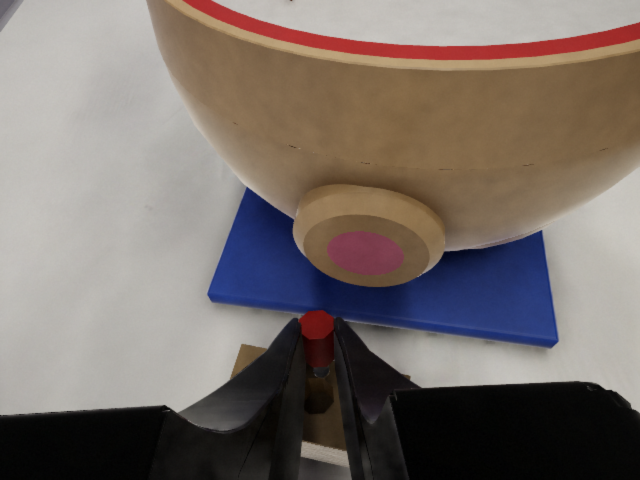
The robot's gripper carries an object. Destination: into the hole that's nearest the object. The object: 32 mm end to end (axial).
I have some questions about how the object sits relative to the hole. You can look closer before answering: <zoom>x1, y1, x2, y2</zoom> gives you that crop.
<zoom>260, 300, 410, 450</zoom>
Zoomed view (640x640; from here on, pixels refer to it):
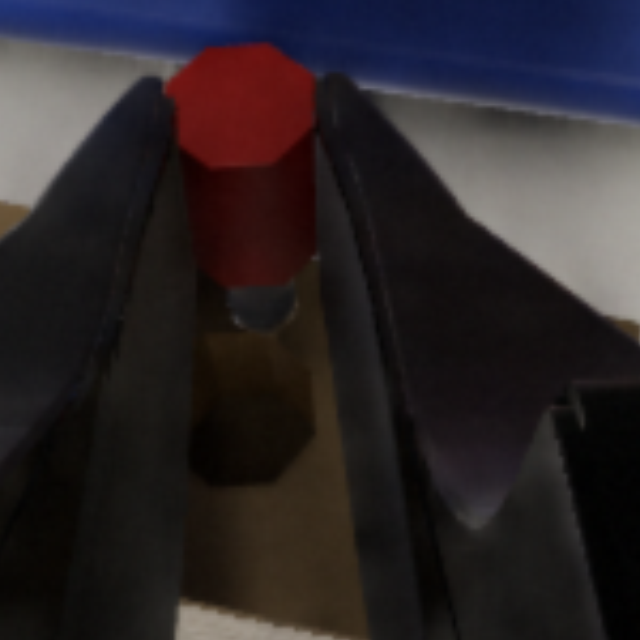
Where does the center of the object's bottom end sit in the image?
[265, 325]
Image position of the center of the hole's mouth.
[238, 407]
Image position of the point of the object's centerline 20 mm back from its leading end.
[249, 190]
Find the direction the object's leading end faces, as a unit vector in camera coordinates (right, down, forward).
[0.07, 0.76, 0.65]
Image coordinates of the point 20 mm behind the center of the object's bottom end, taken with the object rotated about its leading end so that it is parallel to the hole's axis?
[252, 243]
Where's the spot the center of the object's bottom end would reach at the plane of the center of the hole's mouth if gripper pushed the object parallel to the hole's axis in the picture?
[266, 328]
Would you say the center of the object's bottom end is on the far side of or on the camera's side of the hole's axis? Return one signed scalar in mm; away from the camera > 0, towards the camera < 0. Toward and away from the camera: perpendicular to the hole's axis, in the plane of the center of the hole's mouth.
6.3
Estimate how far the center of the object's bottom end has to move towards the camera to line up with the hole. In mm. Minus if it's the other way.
6.3
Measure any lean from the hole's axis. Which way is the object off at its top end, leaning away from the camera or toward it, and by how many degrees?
Away from the camera, 13°
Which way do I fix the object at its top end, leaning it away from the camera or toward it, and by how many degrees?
Toward the camera, 13°
